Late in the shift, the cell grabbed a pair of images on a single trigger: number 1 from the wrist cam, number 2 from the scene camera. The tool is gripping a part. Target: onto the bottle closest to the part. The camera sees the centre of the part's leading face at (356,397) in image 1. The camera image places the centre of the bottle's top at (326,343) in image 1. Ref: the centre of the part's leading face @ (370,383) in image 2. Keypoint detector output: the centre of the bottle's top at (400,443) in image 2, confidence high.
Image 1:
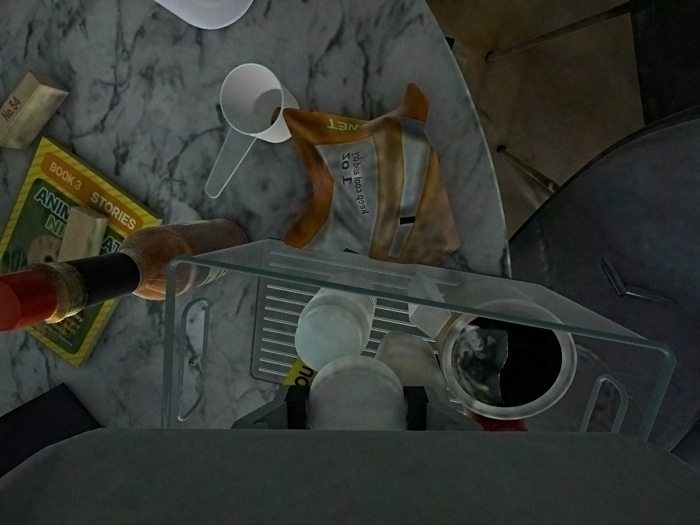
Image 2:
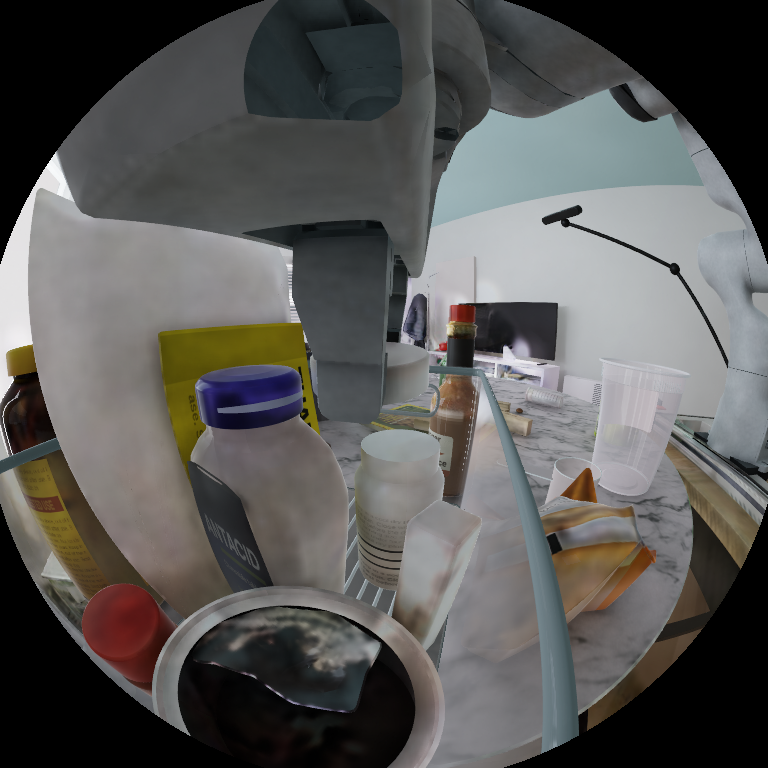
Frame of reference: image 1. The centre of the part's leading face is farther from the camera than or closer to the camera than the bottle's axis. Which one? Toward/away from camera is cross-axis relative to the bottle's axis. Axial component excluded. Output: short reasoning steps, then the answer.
Image 1: leading end at (356,397), bottle at (326,343)
Image 2: leading end at (370,383), bottle at (400,443)
Let g be the gap along the axis, d the offset away from image 1's camera, and s the offset to the right in image 1
s ≈ 25.0 mm
In image 1 it looks 17.3 mm out along the axis: 0.46 g + 0.88 d - 0.12 s = 17.3
In image 2 it looks 23.8 mm out along the axis: 0.91 g + 0.15 d - 0.38 s = 23.8
Solving: g = 35.9 mm, d = 4.3 mm
Final answer: farther

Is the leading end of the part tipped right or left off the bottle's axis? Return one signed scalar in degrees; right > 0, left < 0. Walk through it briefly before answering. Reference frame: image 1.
Leading end at (356,397)
10 mm back along its center line: (356,410)
If it were straight, that would be at (353,410)
The difference has a component of 2.8 px right
At about 2.14 px/mm, that's 2.8 / 2.14 = 1.3 mm
Its rear end leans asin(1.3 / 10) = 7° that way, so its leading end points left
Final answer: -7
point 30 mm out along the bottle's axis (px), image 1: (314,367)
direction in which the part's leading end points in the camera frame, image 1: [0.01, -0.20, 0.98]
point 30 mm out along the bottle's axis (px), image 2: (402,386)
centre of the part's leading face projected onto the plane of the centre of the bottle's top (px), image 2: (370,462)
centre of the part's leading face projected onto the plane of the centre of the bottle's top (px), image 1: (363,363)
